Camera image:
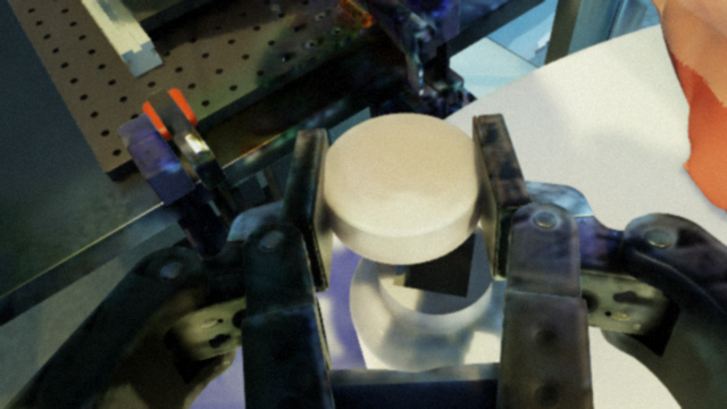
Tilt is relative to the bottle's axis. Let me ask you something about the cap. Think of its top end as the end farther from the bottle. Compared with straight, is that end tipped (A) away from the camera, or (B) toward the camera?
A
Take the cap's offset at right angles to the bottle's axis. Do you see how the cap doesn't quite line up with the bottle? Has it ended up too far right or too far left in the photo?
It's ended up too far left.
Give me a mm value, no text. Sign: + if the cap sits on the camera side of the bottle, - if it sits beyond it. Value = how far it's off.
-3
